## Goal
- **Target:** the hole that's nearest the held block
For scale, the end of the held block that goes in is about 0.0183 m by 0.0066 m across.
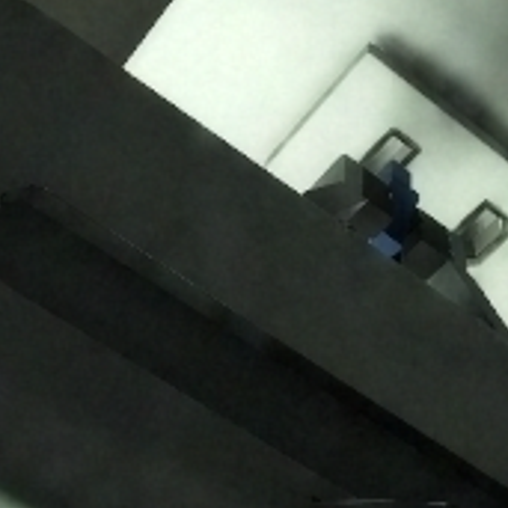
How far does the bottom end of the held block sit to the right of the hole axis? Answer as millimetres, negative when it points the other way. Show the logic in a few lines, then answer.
Leading end at [379, 186], hole at [381, 165]
Gap along the axis ≈ 16.1 mm
Pushed straight in, it lands at [381, 158]
Its miss has a component of 0.6 px left
Scale that way ≈ 3.45 px/mm
Offset = 0.6 / 3.45 = 0.2 mm
Answer: -0.2
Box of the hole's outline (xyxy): [350, 135, 412, 194]
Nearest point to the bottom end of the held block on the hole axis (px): [380, 193]
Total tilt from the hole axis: 4°
